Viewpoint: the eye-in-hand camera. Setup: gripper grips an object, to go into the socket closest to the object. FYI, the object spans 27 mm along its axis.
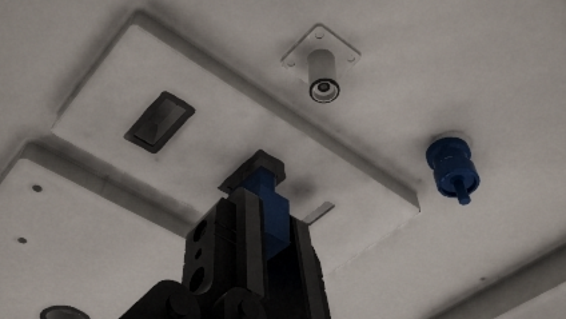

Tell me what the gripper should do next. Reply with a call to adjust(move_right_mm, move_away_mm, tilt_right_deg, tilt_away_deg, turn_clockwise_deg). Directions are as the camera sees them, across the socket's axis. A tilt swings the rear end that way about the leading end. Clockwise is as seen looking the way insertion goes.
adjust(0.2, 0.2, 0, -2, 0)

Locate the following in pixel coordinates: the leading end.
[253, 184]

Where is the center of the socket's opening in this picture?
[254, 179]

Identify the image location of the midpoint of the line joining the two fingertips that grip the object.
[254, 240]

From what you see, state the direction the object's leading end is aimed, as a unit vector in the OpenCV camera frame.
[0.02, -0.62, 0.79]

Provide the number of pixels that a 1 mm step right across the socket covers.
3.0

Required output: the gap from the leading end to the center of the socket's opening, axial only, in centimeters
0.23 cm

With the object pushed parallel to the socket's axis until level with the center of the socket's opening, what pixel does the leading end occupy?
[254, 179]
